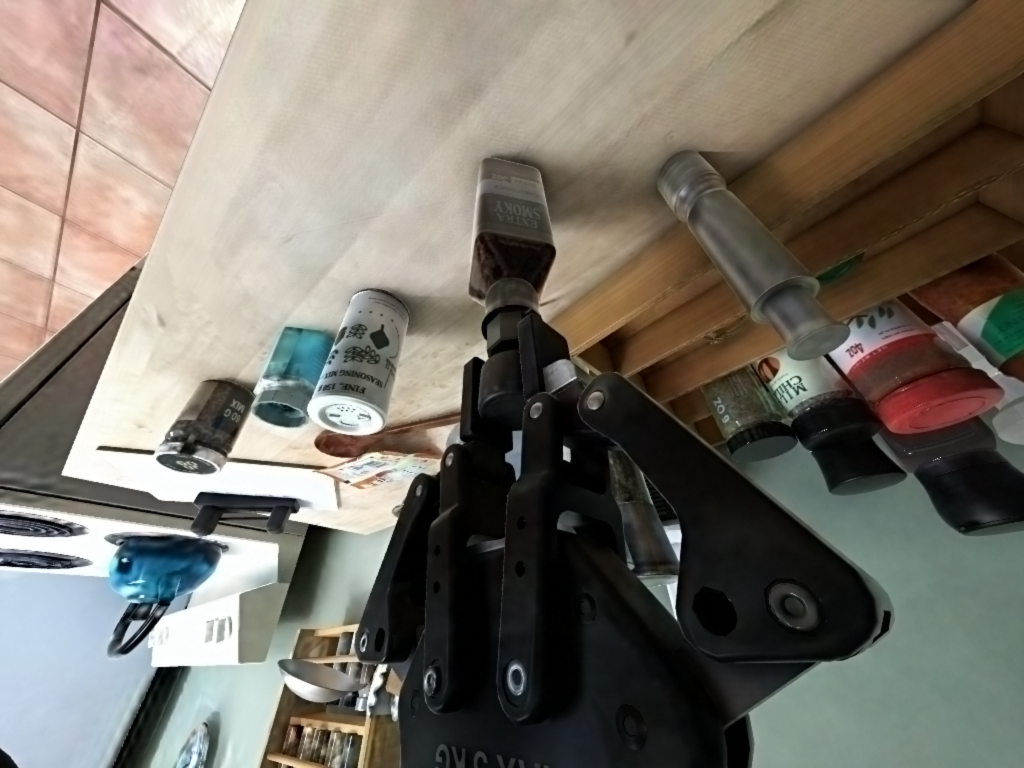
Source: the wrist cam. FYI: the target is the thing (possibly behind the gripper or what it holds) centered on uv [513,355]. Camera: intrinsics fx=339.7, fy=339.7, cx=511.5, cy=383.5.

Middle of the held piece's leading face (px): (515, 373)
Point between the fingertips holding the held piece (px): (512, 351)
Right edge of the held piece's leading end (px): (549, 372)
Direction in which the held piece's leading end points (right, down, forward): [-0.02, -0.78, 0.62]
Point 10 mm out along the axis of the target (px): (514, 374)
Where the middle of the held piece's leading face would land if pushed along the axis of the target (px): (514, 359)
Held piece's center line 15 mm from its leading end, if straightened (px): (516, 405)
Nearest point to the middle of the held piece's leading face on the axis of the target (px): (514, 369)
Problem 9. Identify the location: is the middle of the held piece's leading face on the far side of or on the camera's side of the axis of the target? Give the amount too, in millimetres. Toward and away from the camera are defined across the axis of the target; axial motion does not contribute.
Far side, 2.5 mm
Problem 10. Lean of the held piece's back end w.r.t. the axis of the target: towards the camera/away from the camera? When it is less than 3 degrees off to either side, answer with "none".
none
